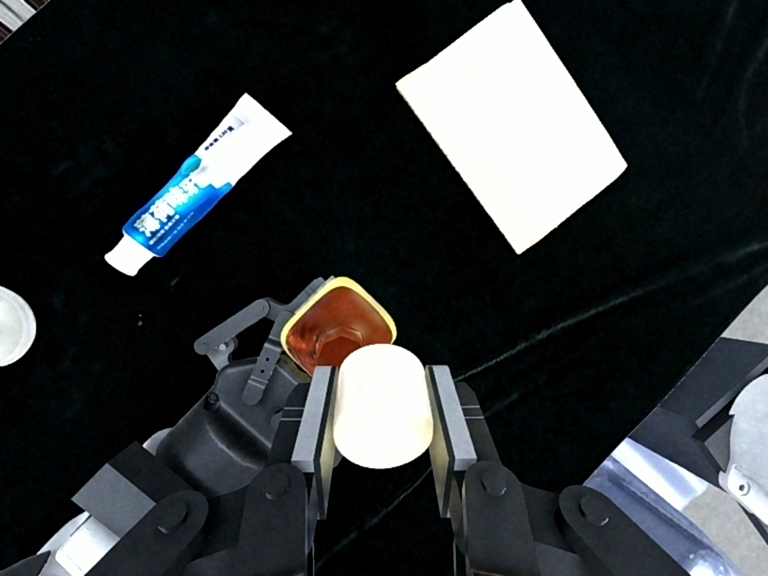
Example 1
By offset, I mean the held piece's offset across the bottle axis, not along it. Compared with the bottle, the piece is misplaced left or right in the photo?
Right
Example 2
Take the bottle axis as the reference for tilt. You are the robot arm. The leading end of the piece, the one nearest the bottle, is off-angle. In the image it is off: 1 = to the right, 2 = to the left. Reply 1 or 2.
1
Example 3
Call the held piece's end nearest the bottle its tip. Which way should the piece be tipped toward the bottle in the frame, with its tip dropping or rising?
dropping
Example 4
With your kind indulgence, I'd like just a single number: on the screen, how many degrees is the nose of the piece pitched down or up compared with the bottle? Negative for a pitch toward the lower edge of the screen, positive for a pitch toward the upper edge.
+25°
